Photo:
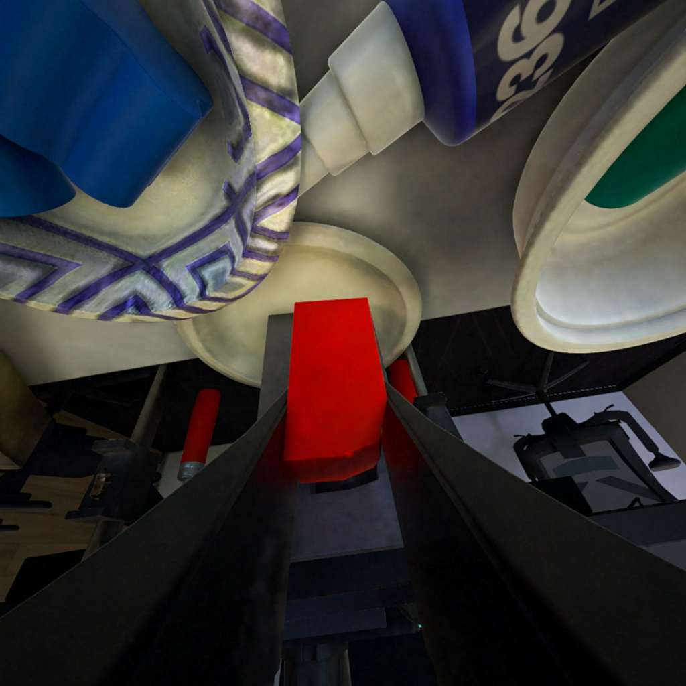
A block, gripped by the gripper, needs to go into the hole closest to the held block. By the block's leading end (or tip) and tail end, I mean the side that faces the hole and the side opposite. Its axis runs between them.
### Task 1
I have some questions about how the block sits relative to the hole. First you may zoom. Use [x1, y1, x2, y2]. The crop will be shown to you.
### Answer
[180, 270, 500, 590]
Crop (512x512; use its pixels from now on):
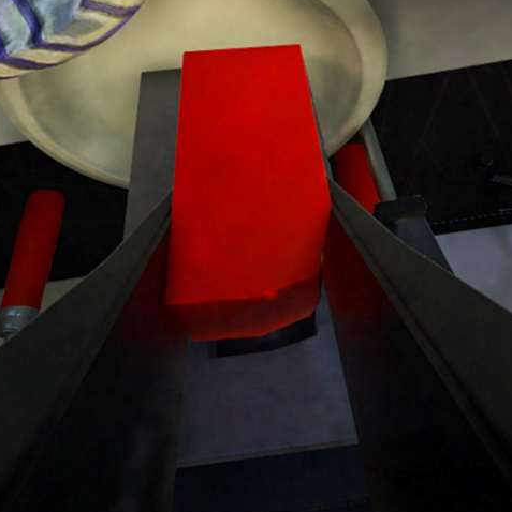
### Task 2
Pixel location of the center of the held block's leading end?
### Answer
(253, 209)
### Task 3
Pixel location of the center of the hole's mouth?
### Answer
(258, 236)
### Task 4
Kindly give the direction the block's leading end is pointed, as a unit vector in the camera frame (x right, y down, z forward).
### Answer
[0.03, 0.63, 0.78]
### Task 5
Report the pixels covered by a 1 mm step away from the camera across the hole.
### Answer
3.2
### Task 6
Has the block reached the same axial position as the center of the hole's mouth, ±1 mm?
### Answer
no
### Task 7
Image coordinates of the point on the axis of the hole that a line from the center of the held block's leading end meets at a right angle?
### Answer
(254, 202)
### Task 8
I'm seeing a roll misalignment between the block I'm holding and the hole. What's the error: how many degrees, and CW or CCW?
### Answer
2° CW
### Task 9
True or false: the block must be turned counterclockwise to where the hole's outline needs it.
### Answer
True
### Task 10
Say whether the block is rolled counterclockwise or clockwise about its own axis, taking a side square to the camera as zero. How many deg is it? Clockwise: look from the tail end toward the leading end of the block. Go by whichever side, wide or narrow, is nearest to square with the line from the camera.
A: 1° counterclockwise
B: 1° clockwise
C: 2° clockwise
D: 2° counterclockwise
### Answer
C
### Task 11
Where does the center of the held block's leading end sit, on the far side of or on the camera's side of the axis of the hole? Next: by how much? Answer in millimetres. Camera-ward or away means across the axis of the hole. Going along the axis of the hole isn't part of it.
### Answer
camera's side, 1.9 mm
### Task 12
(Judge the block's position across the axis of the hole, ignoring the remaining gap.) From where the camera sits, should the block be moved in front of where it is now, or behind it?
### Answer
behind
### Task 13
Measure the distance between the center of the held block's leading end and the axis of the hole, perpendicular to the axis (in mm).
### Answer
1.9 mm
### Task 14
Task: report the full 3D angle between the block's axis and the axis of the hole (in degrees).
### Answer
1°
